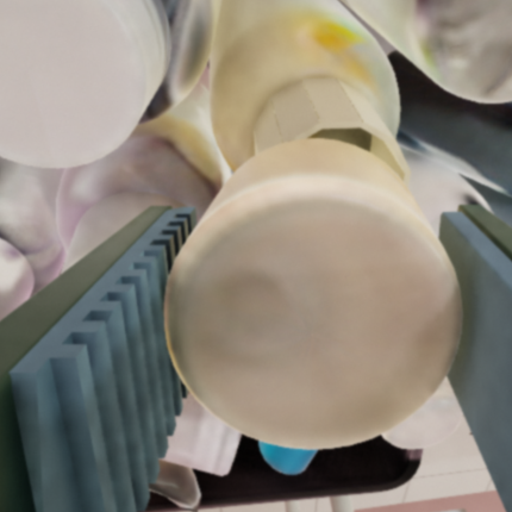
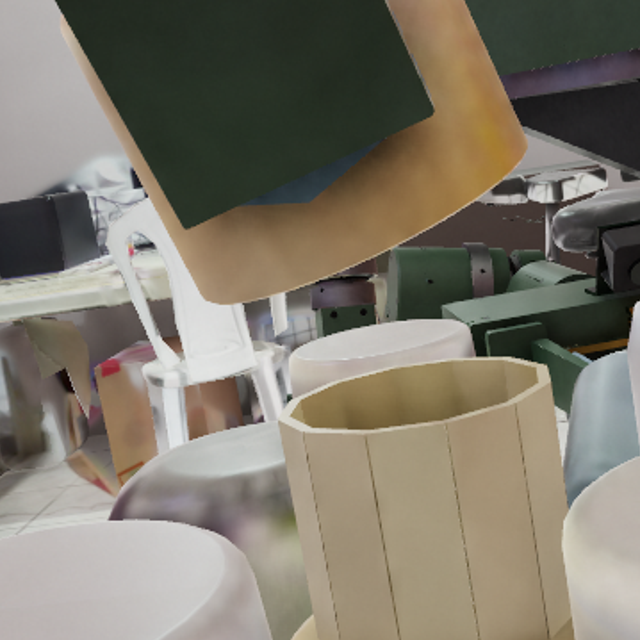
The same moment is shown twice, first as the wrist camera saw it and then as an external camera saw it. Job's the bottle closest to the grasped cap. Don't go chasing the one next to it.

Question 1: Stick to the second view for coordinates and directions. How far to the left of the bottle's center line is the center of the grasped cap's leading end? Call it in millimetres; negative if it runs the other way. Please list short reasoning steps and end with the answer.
Leading end at (364,218), bottle at (415,391)
Gap along the axis ≈ 22.4 mm
Pushed straight on, it lands at (396,411)
Its miss has a component of 22.1 px left
Scale that way ≈ 8.42 px/mm
Offset = 22.1 / 8.42 = 2.6 mm
=> 2.6

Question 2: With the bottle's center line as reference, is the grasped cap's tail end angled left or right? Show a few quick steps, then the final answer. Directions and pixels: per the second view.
Leading end at (364,218)
10 mm back along its center line: (325,136)
If it were straight, that would be at (349,128)
The difference has a component of 25.4 px left
At about 9.17 px/mm, that's 25.4 / 9.17 = 2.8 mm
Its tail end leans asin(2.8 / 10) = 16° that way, so its leading end points right
=> Left

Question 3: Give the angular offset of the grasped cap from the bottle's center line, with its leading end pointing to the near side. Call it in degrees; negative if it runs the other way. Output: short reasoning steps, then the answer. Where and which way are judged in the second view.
If it were straight, the grasped cap would be seen about 86° from end-on
It's seen about 79° from end-on
Its tail end leans 86 - 79 = 7° to the near side, so its leading end points to the far side
=> -7

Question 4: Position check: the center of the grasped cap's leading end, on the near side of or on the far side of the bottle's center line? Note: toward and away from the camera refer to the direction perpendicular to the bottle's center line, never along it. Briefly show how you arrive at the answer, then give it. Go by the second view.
The second view: leading end at (364,218), bottle at (415,391)
The first view: leading end at (315,247), bottle at (337,193)
Let g be the gap along the axis, d the offset away from the second view's camera, and s the offset to the right in the second view
s ≈ -2.6 mm
In the second view it looks 19.9 mm out along the axis: 0.97 g + 0.23 d = 19.9
In the first view it looks -7.4 mm across the axis (right is positive): 0.96 d - 0.27 s = -7.4
Solving: g = 22.5 mm, d = -8.4 mm
=> Near side

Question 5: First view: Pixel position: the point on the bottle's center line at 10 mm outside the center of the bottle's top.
(346,216)

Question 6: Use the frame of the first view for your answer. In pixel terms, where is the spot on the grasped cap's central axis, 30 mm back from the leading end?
(316,325)

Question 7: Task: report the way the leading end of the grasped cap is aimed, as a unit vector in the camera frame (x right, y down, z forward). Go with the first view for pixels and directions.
[-0.01, -0.36, 0.93]

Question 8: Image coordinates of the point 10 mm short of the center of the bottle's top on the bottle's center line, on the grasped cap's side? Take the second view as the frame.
(402,311)

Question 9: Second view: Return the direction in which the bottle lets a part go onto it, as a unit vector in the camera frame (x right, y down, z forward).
[0.15, 0.97, 0.17]

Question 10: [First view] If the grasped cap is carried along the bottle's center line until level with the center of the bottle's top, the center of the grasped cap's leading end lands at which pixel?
(298,188)

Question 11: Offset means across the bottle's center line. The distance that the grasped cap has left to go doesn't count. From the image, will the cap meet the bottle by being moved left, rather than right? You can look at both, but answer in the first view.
No

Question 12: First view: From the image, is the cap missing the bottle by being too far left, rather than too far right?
Yes

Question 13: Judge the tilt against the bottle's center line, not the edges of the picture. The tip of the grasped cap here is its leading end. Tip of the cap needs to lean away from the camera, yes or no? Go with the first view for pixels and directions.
No

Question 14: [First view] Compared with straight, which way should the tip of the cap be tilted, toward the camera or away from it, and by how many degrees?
Toward the camera, 17°
